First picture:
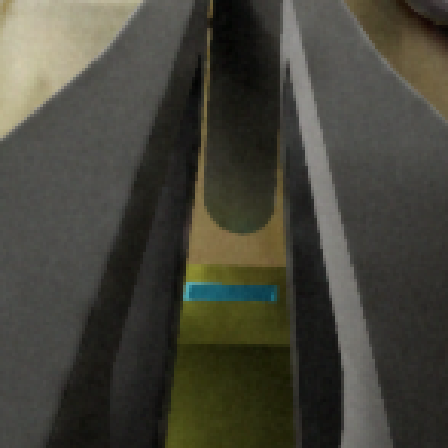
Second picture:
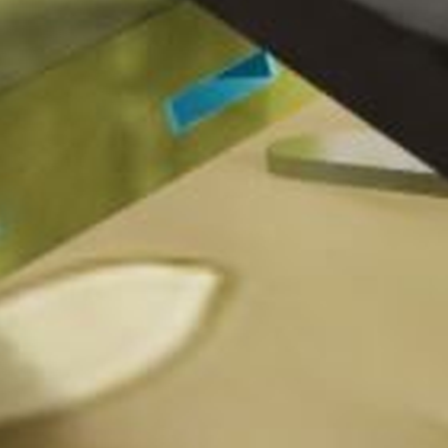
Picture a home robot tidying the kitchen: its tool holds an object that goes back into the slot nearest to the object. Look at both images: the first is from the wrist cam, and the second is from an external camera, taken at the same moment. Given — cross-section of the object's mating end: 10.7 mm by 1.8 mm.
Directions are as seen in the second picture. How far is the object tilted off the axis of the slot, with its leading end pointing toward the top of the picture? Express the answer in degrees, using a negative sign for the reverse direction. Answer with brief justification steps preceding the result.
Leading end at (282, 149)
10 mm back along its center line: (385, 160)
If it were straight, that would be at (382, 152)
The difference has a component of 8.7 px toward the bottom of the picture
At about 12.76 px/mm, that's 8.7 / 12.76 = 0.7 mm
Its tail end leans asin(0.7 / 10) = 4° that way, so its leading end points toward the top of the picture
So: 4

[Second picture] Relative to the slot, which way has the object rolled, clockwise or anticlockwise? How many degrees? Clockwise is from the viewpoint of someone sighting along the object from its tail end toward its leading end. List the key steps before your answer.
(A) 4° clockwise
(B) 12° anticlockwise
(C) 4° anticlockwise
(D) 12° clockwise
Across its leading end, its midline runs from (282, 139) to (283, 160)
Matched to the slot, that would run from (280, 139) to (285, 159)
So it's rolled about 12° clockwise
So: D

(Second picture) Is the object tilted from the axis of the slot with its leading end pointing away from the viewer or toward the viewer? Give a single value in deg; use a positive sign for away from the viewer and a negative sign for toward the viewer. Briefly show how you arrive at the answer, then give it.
If it were straight, the object would be seen about 47° from end-on
It's seen about 49° from end-on
Its tail end leans 49 - 47 = 2° away from the viewer, so its leading end points toward the viewer
So: -2

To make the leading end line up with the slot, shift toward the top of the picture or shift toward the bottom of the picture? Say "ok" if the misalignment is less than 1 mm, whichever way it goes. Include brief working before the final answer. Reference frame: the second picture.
Leading end at (282, 149), slot at (222, 89)
Gap along the axis ≈ 5.2 mm
Pushed straight in, it lands at (234, 148)
Its miss has a component of 59.5 px toward the bottom of the picture
Scale that way ≈ 11.77 px/mm
Offset = 59.5 / 11.77 = 5.1 mm
So: up

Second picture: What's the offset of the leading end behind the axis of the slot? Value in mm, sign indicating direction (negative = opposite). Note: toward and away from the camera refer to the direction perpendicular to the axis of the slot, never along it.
1.6

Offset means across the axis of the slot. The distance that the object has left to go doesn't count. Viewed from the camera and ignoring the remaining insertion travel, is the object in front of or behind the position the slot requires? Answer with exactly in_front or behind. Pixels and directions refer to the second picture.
behind
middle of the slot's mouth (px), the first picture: (231, 292)
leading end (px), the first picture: (238, 230)
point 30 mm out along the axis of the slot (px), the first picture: (241, 85)
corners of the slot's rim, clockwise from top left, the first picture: (190, 284), (273, 285), (273, 300), (188, 299)
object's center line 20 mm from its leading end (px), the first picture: (245, 92)
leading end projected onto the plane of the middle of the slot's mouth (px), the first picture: (237, 264)
